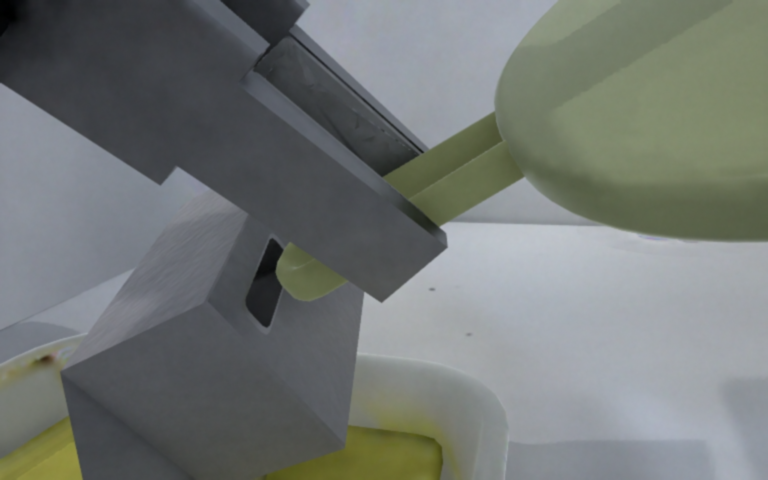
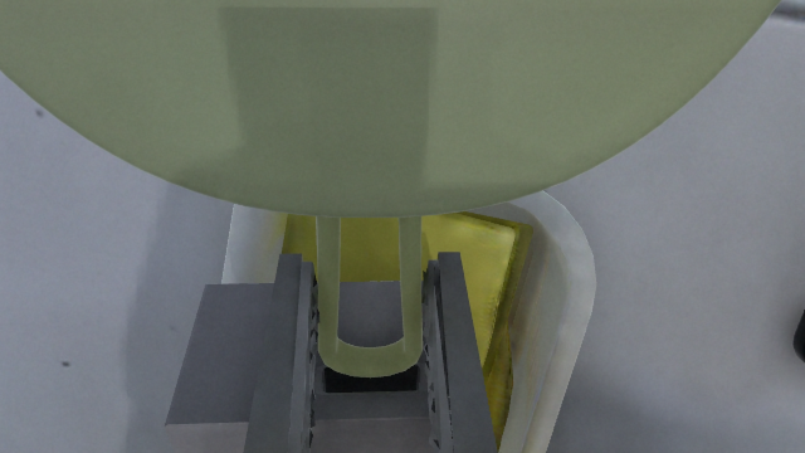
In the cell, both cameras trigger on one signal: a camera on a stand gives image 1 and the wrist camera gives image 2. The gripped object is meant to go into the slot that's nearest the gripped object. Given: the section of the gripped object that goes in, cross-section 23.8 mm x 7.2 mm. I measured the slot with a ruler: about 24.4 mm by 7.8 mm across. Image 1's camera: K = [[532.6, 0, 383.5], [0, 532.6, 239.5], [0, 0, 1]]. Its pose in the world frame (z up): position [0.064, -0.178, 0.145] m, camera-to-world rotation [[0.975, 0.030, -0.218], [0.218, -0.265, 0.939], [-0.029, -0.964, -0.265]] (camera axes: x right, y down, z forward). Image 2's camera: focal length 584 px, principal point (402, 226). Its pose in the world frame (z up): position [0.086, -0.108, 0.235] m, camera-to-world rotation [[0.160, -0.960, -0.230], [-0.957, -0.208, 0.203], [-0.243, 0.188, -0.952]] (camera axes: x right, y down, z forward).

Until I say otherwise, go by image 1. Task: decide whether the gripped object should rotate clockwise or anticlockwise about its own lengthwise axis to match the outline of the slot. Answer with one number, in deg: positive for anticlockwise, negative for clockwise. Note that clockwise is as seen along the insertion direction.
1
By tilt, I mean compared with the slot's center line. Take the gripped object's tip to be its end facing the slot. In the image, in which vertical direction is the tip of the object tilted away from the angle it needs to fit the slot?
Down
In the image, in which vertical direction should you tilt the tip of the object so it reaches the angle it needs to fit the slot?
Up
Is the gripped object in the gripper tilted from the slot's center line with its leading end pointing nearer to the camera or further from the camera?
further
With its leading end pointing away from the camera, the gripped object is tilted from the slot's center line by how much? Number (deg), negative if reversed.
2
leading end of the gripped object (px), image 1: (285, 273)
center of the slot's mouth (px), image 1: (269, 279)
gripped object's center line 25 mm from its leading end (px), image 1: (381, 216)
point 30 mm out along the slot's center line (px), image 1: (391, 222)
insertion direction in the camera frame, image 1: [-0.86, 0.40, 0.31]
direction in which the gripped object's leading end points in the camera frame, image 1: [-0.82, 0.47, 0.34]
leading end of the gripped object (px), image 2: (371, 367)
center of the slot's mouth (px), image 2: (371, 378)
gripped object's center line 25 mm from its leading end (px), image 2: (369, 301)
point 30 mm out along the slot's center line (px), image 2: (372, 291)
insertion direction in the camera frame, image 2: [-0.04, 0.78, 0.63]
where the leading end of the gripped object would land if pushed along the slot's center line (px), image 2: (371, 377)
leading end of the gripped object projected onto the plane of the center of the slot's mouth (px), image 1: (270, 280)
